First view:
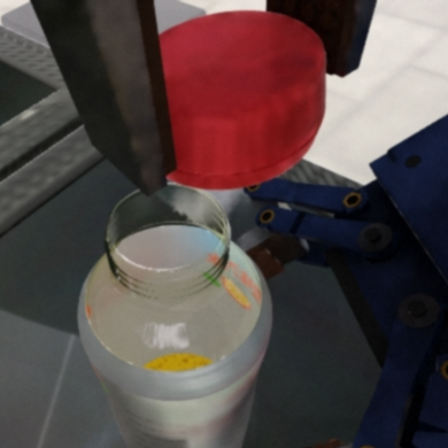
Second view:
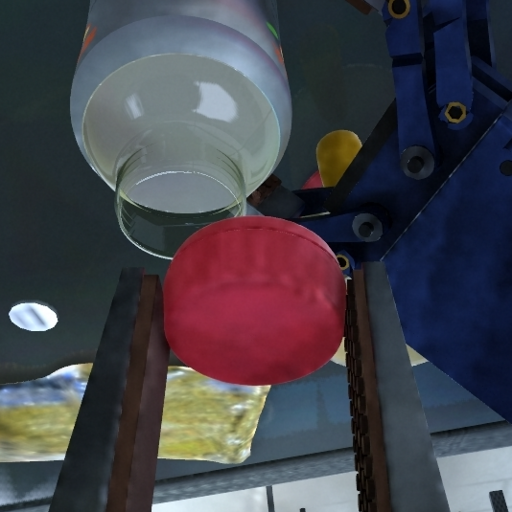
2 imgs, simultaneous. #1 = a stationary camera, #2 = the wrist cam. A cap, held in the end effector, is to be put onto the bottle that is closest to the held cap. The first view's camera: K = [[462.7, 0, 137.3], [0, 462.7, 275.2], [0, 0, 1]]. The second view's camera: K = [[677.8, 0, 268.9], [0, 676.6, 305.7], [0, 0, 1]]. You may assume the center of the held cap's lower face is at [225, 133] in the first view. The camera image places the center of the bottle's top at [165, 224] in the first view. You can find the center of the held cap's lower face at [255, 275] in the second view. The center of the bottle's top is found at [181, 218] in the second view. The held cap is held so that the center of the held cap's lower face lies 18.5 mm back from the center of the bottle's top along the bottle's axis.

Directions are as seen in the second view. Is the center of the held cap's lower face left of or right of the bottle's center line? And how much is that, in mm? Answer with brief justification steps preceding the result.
Leading end at [255, 275], bottle at [181, 218]
Gap along the axis ≈ 18.5 mm
Pushed straight on, it lands at [251, 217]
Its miss has a component of 70.6 px right
Scale that way ≈ 4.21 px/mm
Offset = 70.6 / 4.21 = 16.8 mm
Final answer: Right, 16.8 mm
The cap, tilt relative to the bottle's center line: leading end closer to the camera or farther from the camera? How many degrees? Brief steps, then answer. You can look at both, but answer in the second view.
Leading end at [255, 275]
10 mm back along its center line: [254, 309]
If it were straight, that would be at [257, 310]
The difference has a component of 1.2 px closer to the camera
At about 2.9 px/mm, that's 1.2 / 2.9 = 0.4 mm
Its tail end leans asin(0.4 / 10) = 2° that way, so its leading end points farther from the camera
Final answer: Farther, 2°
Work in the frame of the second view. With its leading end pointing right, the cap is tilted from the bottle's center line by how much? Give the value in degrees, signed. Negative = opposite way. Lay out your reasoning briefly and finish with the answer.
Leading end at [255, 275]
10 mm back along its center line: [254, 309]
If it were straight, that would be at [257, 310]
The difference has a component of 3.1 px left
At about 4.69 px/mm, that's 3.1 / 4.69 = 0.7 mm
Its tail end leans asin(0.7 / 10) = 4° that way, so its leading end points right
Final answer: +4
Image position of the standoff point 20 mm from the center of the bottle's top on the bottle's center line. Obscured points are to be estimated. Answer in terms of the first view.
[159, 158]
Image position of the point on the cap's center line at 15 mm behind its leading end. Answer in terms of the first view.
[222, 69]
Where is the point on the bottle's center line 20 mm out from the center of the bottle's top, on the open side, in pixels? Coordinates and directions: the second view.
[179, 282]
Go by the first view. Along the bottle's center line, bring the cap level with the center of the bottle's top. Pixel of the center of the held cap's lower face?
[222, 195]
